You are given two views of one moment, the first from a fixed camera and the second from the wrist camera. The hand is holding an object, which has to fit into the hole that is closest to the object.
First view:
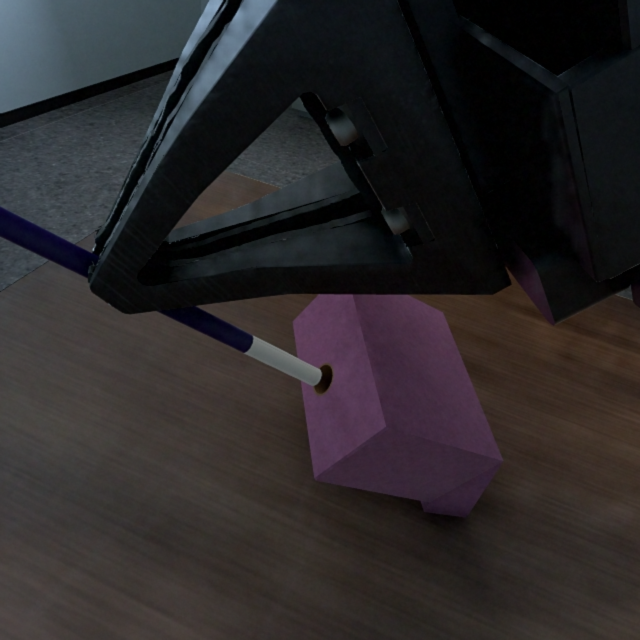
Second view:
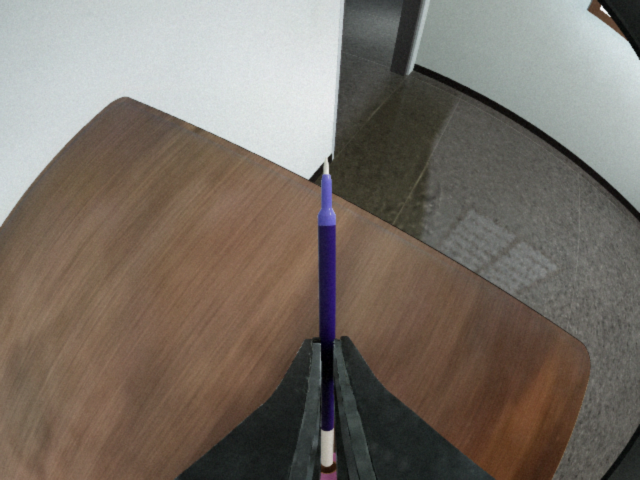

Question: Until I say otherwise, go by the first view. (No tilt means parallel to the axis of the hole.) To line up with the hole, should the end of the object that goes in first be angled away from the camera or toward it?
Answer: toward
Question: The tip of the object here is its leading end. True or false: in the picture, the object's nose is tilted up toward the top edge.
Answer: False
